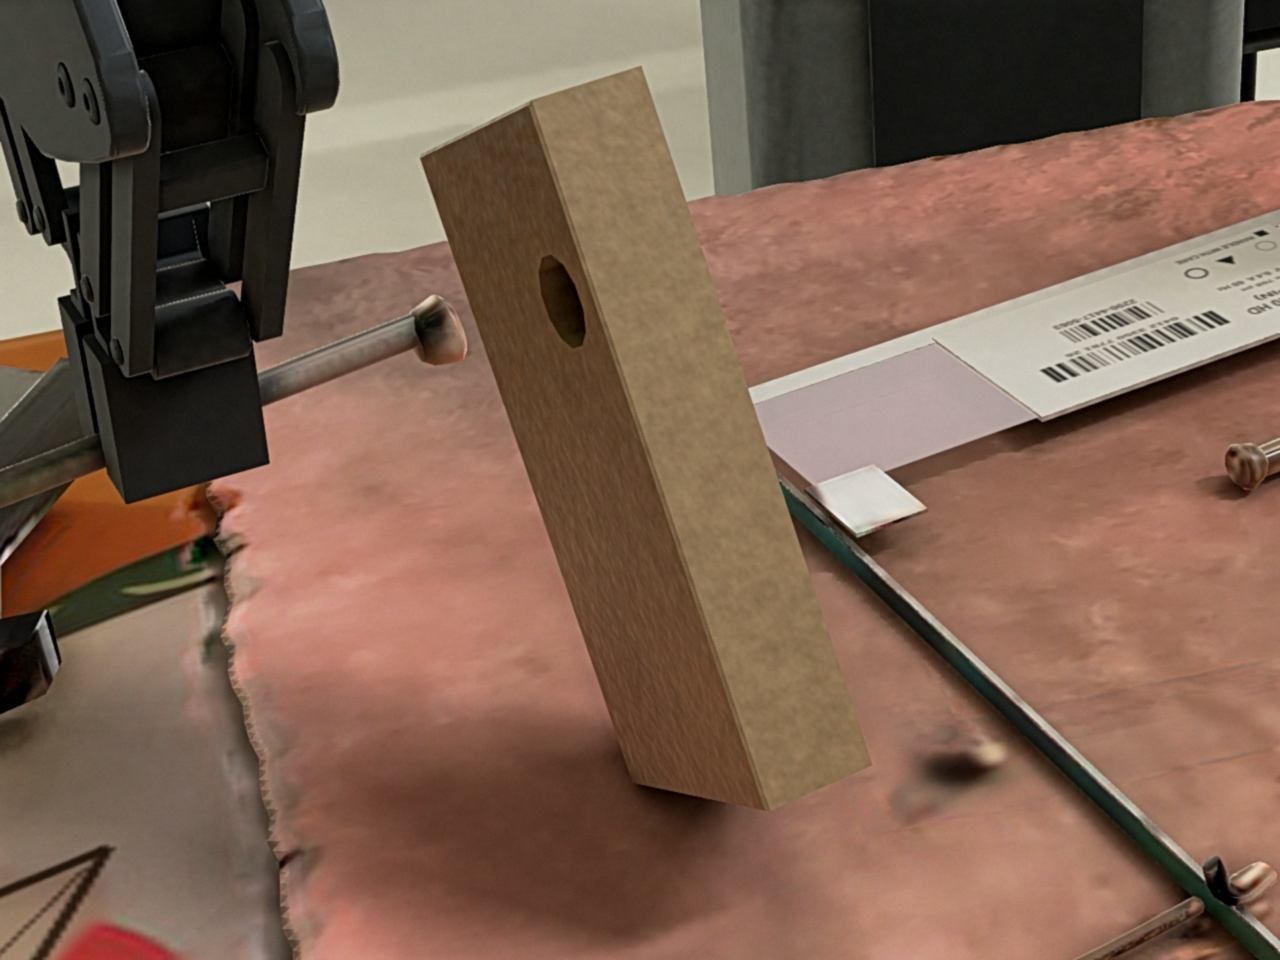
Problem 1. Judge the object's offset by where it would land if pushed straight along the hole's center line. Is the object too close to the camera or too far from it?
Too close
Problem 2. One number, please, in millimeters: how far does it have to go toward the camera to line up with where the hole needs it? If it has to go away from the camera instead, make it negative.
-7.5 mm
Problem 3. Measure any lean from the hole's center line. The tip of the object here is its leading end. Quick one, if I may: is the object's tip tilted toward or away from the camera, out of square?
Toward
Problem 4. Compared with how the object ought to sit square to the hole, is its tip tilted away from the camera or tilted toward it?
Toward it
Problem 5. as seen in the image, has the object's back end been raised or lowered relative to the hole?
it's been lowered.
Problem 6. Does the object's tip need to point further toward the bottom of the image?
Yes
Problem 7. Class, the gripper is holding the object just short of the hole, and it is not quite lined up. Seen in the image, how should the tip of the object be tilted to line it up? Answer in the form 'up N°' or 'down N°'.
down 2°
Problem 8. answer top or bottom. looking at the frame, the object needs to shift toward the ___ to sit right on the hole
bottom
